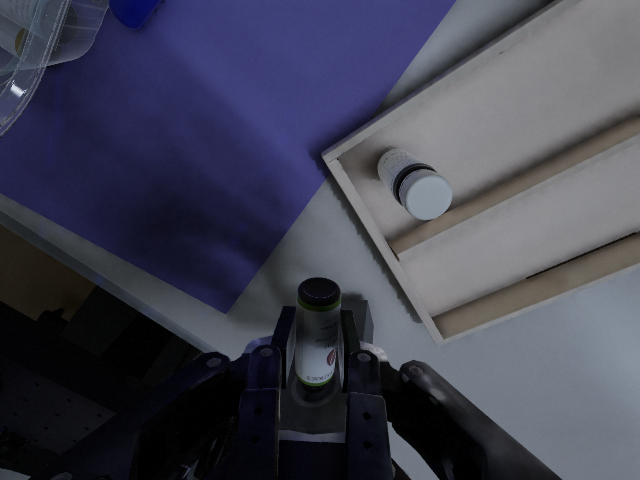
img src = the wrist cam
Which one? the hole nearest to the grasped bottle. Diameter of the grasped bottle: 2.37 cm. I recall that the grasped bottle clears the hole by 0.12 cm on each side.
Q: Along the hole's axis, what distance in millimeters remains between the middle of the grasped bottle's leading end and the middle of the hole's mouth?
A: 3.8 mm

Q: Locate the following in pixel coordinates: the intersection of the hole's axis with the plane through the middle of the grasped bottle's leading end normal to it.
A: [314, 378]

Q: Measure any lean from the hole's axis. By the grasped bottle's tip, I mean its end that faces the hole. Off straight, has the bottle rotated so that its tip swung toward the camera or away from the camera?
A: Away from the camera

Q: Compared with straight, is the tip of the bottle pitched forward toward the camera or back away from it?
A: The tip is pitched back away from the camera.

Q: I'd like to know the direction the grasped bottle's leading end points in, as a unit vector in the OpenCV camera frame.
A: [-0.05, 0.90, 0.42]

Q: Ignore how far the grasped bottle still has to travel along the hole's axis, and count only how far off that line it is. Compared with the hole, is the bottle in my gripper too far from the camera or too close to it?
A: It's too close to the camera.

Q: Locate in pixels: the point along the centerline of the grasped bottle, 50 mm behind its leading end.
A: [317, 318]

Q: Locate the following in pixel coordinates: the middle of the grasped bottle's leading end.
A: [313, 381]

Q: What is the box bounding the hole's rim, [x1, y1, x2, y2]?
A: [296, 365, 335, 402]

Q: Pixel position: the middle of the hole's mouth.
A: [315, 382]

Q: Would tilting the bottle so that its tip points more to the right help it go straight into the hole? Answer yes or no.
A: yes

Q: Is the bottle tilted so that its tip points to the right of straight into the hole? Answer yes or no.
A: no

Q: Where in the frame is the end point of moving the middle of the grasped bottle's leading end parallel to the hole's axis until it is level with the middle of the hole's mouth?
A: [315, 385]

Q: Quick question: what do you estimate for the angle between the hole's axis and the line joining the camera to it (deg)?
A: 41 degrees
